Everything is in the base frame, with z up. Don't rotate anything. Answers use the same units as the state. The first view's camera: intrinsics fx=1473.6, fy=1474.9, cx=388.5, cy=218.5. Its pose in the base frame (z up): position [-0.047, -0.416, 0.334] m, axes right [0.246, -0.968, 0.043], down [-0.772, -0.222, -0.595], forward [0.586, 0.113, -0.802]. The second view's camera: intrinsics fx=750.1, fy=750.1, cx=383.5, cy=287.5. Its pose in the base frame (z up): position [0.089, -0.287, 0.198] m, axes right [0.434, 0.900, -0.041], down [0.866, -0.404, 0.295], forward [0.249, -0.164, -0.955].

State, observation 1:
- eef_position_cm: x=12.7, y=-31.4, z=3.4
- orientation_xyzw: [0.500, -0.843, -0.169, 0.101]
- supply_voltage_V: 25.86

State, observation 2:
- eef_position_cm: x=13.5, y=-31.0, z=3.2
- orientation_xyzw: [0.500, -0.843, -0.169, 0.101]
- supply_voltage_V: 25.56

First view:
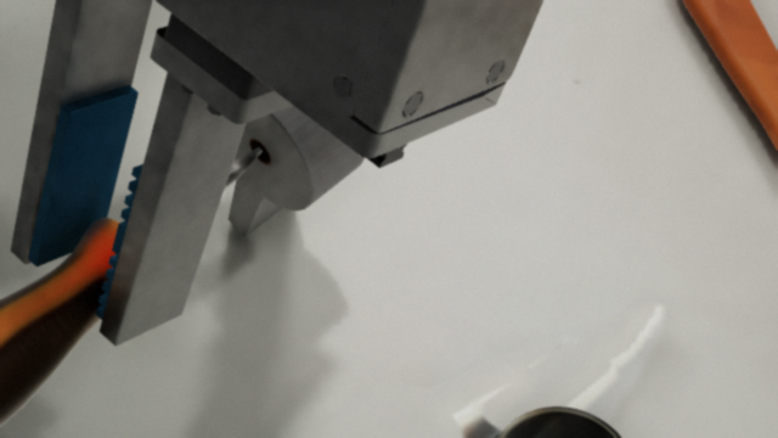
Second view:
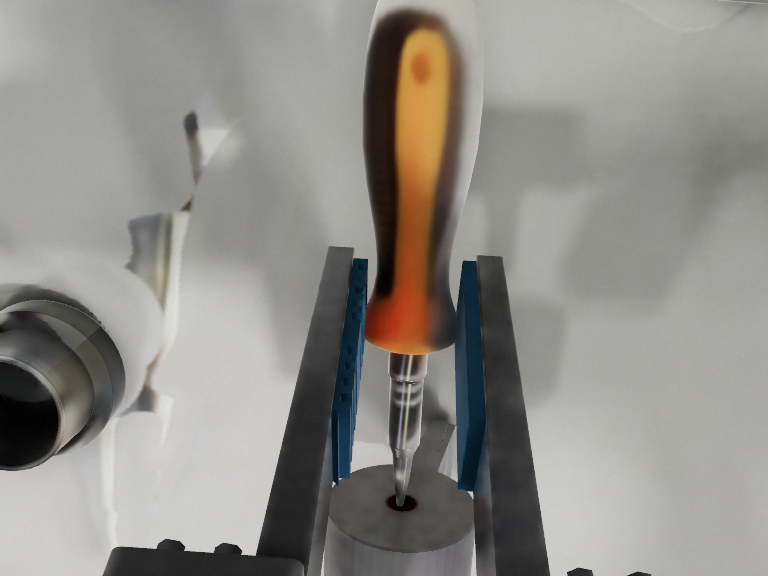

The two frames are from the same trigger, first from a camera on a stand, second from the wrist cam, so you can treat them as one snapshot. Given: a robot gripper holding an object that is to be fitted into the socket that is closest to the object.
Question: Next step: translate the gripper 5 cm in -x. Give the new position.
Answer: x=8.5, y=-31.0, z=3.2
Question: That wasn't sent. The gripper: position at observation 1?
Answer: x=12.7, y=-31.4, z=3.4
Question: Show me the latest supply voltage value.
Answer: 25.56 V
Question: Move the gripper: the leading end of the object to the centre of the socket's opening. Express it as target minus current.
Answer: x=0.1, y=0.0, z=-0.2
